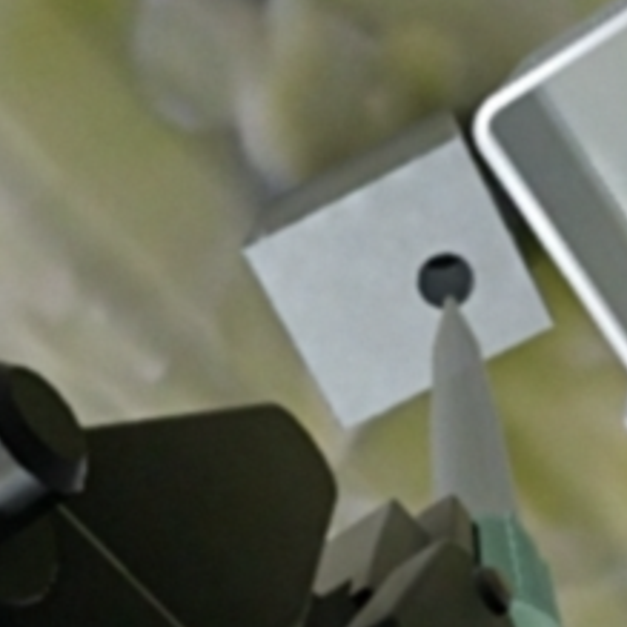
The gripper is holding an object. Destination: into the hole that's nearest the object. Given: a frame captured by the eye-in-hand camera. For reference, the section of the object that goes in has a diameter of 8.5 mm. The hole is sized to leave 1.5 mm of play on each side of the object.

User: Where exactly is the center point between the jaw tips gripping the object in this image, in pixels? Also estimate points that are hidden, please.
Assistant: x=454, y=624
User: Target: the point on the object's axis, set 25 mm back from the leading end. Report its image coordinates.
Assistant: x=454, y=334
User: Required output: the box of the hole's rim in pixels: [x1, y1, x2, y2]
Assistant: [416, 252, 475, 309]
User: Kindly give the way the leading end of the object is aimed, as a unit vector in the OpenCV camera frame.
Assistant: [0.01, -0.32, 0.95]
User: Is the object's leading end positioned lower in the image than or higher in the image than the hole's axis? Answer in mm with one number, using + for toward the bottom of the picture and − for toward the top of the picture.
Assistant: 3
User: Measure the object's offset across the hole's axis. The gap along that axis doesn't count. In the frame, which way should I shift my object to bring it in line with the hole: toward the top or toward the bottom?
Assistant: top
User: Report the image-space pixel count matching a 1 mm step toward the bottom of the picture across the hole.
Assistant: 4.9
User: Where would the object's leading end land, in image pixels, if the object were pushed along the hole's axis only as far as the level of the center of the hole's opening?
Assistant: x=449, y=294
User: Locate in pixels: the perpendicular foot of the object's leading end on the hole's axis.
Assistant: x=447, y=287
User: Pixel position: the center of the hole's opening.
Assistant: x=445, y=281
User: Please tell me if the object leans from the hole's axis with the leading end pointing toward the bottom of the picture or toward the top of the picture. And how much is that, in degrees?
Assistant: 1 degree up
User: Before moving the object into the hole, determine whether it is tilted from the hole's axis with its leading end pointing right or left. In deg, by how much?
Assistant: 1 degree right
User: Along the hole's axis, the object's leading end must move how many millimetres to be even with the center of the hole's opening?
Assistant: Hard to tell when looking along the axis: about 0 to 14 mm. A look from the side would settle it.
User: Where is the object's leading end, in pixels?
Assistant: x=450, y=301
